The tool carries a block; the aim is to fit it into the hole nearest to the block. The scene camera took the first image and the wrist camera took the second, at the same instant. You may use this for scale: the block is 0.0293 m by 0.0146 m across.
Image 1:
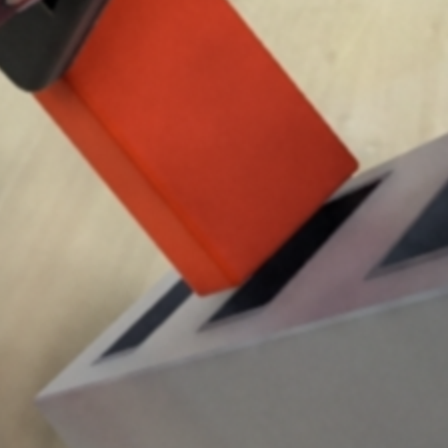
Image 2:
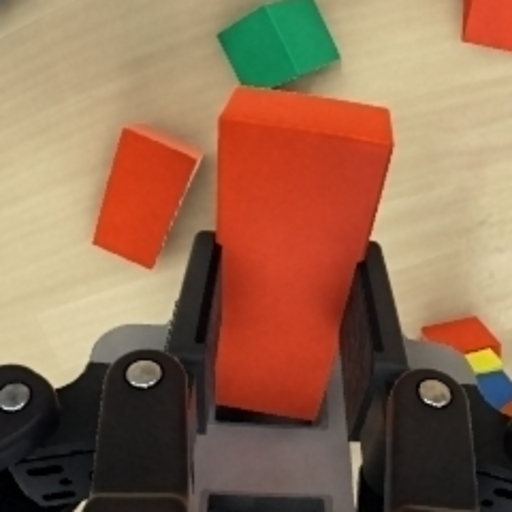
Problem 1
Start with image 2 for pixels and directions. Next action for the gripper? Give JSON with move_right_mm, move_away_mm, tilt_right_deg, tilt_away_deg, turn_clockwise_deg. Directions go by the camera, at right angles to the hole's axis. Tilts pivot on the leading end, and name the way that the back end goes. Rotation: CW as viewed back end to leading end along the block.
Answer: {"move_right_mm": 0.2, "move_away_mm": -0.1, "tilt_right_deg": 1, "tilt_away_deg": -2, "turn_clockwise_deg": -8}

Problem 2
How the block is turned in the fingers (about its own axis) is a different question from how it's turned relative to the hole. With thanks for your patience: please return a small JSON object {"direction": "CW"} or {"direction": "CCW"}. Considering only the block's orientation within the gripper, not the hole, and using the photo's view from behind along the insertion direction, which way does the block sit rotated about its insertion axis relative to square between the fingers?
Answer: {"direction": "CW"}

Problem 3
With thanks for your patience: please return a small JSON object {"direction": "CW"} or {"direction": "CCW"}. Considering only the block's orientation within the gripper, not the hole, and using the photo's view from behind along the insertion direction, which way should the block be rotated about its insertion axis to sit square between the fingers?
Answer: {"direction": "CCW"}
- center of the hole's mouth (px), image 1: [296, 249]
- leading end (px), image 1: [282, 232]
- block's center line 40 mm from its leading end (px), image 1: [115, 29]
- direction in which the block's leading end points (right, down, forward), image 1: [0.63, 0.77, 0.04]
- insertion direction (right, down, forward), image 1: [0.61, 0.79, 0.06]
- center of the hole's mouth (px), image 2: [268, 399]
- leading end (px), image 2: [268, 393]
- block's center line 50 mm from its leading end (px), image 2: [287, 269]
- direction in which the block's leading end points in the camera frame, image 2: [-0.06, 0.68, 0.73]
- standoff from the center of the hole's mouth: 0.0034 m
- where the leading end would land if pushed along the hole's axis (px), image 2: [267, 399]
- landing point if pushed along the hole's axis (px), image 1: [295, 250]
